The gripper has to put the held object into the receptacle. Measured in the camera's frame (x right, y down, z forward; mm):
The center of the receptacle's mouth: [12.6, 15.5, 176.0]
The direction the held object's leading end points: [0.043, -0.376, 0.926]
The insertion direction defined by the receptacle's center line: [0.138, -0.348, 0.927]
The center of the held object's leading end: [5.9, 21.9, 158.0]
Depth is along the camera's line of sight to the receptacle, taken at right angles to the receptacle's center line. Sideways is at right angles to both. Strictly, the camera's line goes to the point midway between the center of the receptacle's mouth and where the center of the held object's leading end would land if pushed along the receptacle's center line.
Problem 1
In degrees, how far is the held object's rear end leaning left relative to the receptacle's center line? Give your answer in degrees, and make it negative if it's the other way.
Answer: -6
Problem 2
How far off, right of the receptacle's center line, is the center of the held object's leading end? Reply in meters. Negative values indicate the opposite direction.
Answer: -0.0040
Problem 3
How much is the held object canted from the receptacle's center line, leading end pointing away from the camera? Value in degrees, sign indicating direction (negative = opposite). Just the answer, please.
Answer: -1
